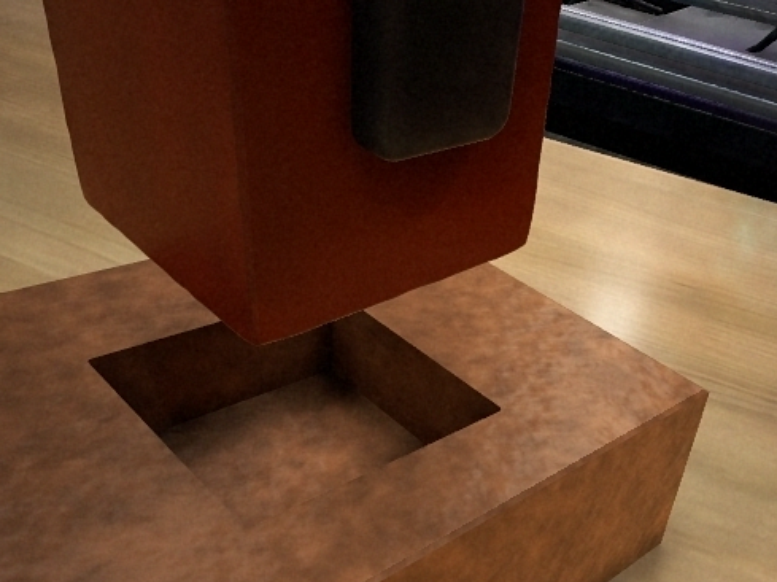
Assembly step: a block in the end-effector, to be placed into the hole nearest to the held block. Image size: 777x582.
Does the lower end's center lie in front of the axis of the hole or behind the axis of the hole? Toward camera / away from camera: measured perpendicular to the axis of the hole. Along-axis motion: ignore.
behind

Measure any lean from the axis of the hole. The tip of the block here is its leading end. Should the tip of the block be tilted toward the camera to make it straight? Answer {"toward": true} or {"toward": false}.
{"toward": true}

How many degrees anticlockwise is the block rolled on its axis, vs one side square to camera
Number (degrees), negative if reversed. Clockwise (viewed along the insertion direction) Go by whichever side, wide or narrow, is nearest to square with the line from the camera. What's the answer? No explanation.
33

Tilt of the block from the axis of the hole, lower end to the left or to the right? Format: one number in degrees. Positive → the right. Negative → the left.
2

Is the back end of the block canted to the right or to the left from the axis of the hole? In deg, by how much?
left, 2 deg

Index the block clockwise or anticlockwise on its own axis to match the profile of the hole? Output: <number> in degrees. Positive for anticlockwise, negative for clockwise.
0

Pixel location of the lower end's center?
(308, 225)

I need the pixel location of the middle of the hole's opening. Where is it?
(298, 385)

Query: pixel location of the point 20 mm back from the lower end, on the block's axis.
(304, 101)

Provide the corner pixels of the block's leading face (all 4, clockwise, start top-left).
(80, 201), (343, 139), (530, 248), (255, 355)

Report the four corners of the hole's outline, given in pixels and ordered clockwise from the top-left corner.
(85, 360), (332, 288), (503, 409), (246, 530)

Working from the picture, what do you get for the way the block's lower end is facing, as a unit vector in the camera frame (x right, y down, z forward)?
[-0.11, 0.79, 0.60]

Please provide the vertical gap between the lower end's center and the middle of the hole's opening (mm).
29.4 mm

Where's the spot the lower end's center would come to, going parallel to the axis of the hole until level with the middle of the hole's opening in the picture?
(307, 378)

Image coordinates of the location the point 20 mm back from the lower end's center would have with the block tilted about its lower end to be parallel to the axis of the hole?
(309, 99)

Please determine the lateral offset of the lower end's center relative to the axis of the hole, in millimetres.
2.7 mm
